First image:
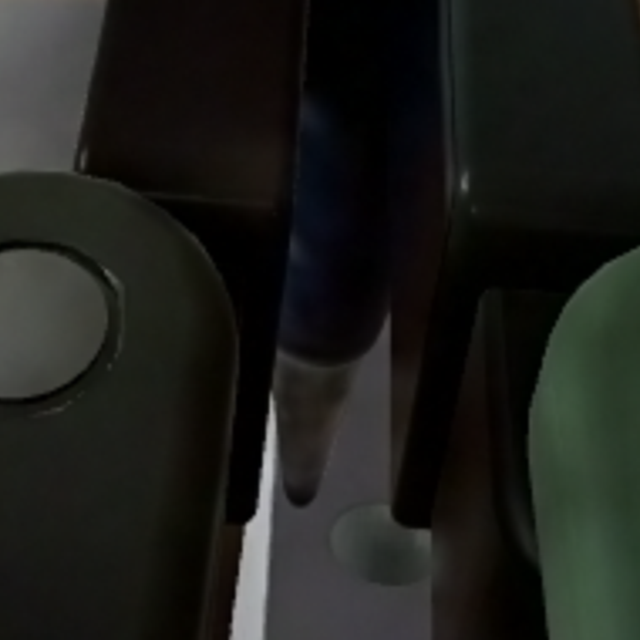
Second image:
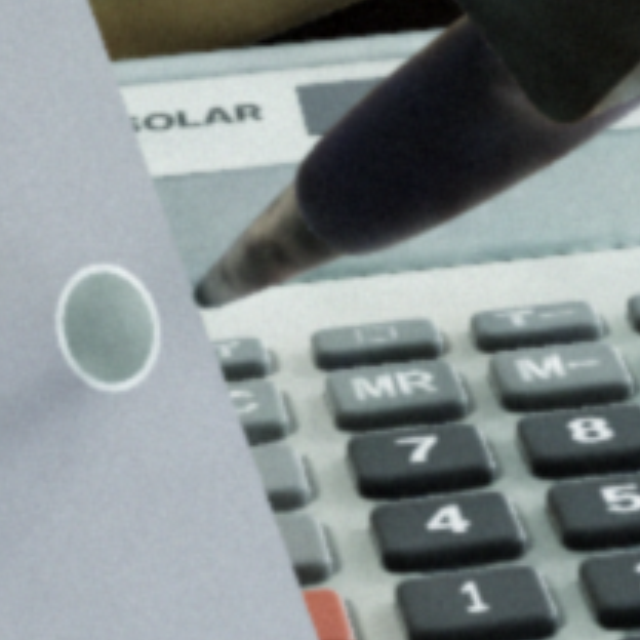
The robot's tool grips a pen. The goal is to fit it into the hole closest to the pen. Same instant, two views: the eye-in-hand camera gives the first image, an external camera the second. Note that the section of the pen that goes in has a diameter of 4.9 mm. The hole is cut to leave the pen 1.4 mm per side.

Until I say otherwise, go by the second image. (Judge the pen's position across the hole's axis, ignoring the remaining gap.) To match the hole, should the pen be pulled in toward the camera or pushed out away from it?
Pulled in
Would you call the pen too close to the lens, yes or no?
No
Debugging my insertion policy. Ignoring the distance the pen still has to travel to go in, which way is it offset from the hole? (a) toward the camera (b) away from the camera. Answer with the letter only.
b
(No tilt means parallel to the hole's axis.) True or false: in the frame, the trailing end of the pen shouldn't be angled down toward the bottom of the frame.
False
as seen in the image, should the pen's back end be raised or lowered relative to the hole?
it should be lowered.
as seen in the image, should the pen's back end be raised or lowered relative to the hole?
it should be lowered.
